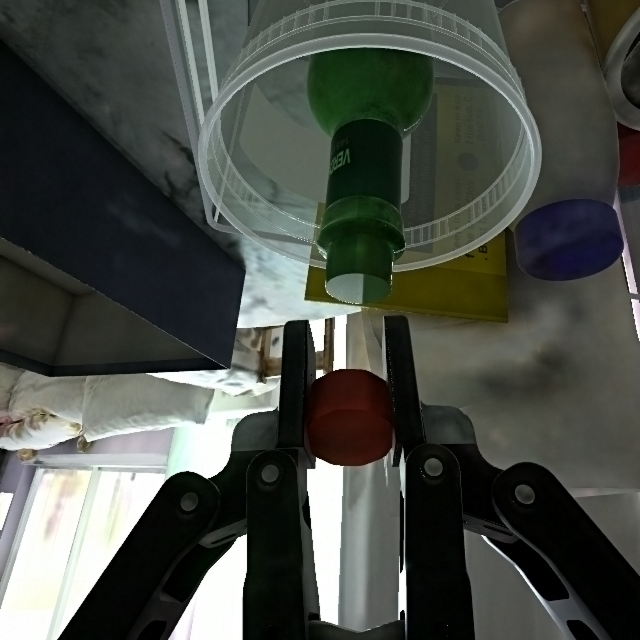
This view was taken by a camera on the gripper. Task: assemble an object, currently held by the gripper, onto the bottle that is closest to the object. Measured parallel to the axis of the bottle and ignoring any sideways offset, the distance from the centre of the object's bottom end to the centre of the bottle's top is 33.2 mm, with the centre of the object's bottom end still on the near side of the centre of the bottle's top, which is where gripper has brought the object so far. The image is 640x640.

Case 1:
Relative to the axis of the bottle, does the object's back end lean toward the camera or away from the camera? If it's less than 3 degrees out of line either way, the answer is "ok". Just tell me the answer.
Toward
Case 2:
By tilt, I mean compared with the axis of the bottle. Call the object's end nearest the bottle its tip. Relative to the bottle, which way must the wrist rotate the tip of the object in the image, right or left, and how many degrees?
Right, 4 degrees
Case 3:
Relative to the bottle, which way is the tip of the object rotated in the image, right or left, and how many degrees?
Left, 4 degrees
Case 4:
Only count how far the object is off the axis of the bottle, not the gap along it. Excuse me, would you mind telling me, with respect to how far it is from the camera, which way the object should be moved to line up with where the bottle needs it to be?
Nearer the camera
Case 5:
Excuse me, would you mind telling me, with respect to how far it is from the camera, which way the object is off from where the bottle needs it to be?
Too far from the camera
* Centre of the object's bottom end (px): [349, 398]
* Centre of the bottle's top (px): [358, 289]
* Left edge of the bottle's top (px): [324, 287]
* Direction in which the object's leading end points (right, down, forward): [0.03, -0.60, 0.80]
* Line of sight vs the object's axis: 46 degrees
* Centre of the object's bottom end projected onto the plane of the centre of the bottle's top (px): [356, 292]
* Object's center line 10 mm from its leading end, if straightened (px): [346, 434]
